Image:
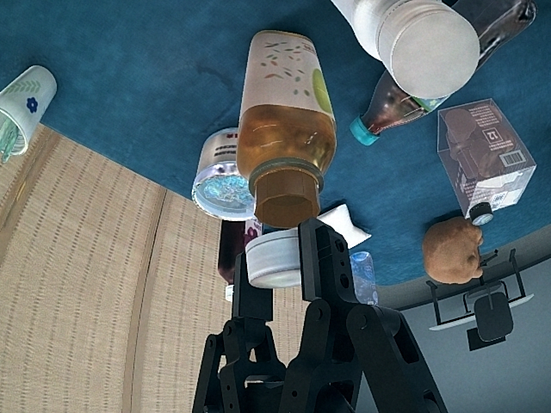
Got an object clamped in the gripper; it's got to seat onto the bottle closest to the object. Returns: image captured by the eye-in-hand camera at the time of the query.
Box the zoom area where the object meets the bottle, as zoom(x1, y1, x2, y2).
zoom(210, 170, 360, 320)
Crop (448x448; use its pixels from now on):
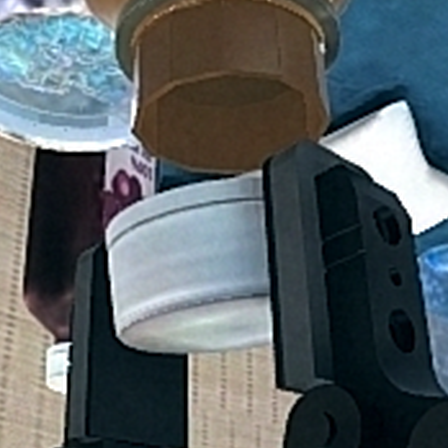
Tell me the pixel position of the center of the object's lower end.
[223, 224]
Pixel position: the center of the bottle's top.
[231, 127]
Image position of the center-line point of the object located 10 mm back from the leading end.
[230, 279]
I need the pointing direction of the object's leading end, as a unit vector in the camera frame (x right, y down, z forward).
[-0.11, -0.88, 0.47]
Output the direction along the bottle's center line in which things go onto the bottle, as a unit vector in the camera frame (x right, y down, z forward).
[-0.01, -0.84, 0.54]
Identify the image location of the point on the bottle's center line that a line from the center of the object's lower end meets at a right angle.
[234, 205]
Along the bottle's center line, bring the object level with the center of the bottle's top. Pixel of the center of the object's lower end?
[220, 148]
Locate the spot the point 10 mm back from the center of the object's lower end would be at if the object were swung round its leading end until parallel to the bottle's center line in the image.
[224, 277]
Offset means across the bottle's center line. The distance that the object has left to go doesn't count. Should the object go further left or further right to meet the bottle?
right
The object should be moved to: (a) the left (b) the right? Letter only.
b
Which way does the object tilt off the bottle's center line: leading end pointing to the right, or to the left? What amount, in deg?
6° left
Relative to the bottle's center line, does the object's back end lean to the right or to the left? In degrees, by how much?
6° right
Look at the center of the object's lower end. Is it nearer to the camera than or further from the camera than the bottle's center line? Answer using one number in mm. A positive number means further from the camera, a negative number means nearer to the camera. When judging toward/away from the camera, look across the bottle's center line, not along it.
7
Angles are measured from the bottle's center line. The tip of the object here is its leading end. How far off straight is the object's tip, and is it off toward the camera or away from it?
5°, toward the camera
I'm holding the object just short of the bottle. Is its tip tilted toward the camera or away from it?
Toward the camera.
